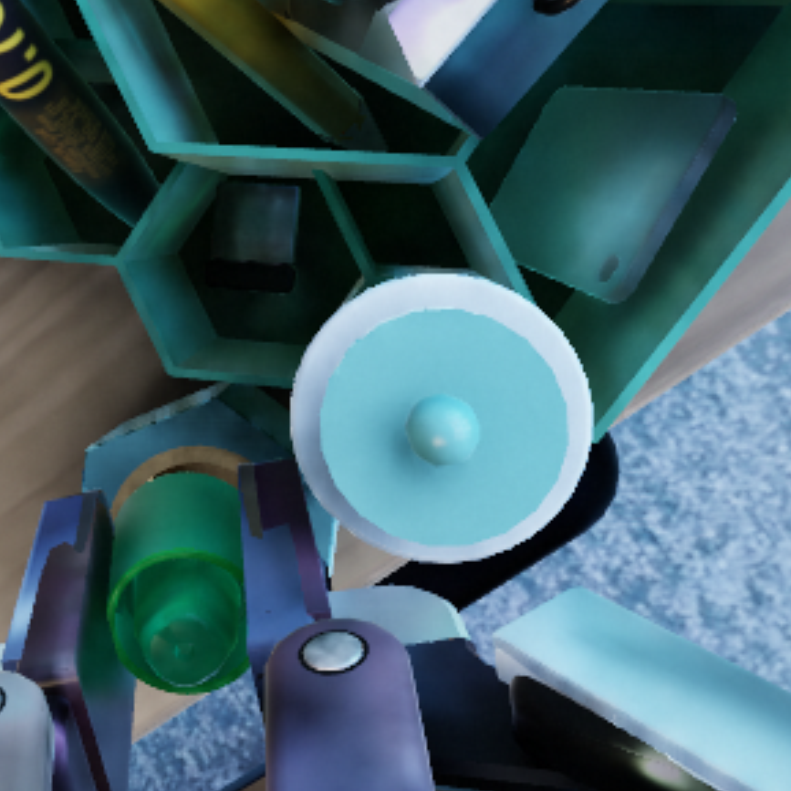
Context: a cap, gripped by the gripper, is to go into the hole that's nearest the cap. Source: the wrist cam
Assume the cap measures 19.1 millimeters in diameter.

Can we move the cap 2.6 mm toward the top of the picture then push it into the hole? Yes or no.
No. That move goes the wrong way. Swing the cap's rear end 9° to the left and 10° toward the top of the picture, pivoting on its leading end. Move the cap 2.6 mm toward the bottom of the picture. Then push it straight in.
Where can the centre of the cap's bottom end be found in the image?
(187, 543)
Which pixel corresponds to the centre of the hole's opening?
(200, 541)
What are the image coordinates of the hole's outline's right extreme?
(280, 546)
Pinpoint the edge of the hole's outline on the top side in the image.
(201, 462)
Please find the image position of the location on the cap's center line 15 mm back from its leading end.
(186, 599)
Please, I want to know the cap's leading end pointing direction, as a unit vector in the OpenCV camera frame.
[0.09, -0.25, 0.96]
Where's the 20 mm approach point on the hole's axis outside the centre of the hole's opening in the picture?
(174, 582)
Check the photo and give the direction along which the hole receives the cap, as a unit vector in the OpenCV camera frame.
[0.25, -0.07, 0.97]
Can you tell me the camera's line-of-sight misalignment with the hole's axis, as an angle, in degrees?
17
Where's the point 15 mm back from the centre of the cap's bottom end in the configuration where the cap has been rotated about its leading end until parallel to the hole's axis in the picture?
(166, 576)
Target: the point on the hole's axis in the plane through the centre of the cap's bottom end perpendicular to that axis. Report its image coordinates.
(186, 563)
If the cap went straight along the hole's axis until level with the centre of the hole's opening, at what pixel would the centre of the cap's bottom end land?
(201, 522)
